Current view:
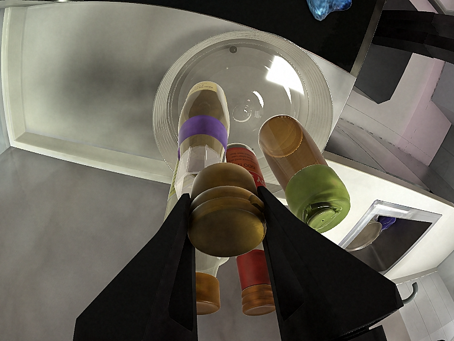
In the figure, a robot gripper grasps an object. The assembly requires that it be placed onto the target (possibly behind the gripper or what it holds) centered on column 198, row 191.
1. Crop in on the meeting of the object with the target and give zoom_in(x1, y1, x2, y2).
zoom_in(150, 120, 320, 290)
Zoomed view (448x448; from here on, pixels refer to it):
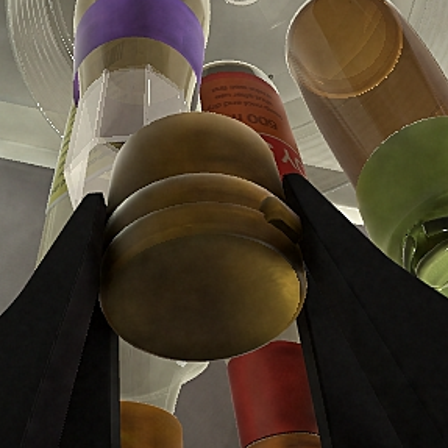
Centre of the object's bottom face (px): [194, 181]
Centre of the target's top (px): [128, 187]
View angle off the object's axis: 37 degrees
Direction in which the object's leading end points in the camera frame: [-0.06, -0.53, 0.85]
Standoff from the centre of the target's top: 3.6 mm
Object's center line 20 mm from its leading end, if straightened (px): [199, 253]
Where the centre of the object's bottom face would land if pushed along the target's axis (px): [193, 171]

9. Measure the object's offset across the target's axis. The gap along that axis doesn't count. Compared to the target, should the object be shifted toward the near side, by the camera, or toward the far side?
Toward the far side, 4.3 mm.

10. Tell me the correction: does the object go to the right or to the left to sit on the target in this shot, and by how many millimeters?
To the left, 13.6 millimeters

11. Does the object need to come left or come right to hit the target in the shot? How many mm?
Left, 13.6 mm

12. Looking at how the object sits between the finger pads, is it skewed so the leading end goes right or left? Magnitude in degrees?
1 degree right

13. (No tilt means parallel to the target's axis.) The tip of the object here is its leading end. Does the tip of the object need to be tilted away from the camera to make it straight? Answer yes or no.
no

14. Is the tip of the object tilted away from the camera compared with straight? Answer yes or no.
yes
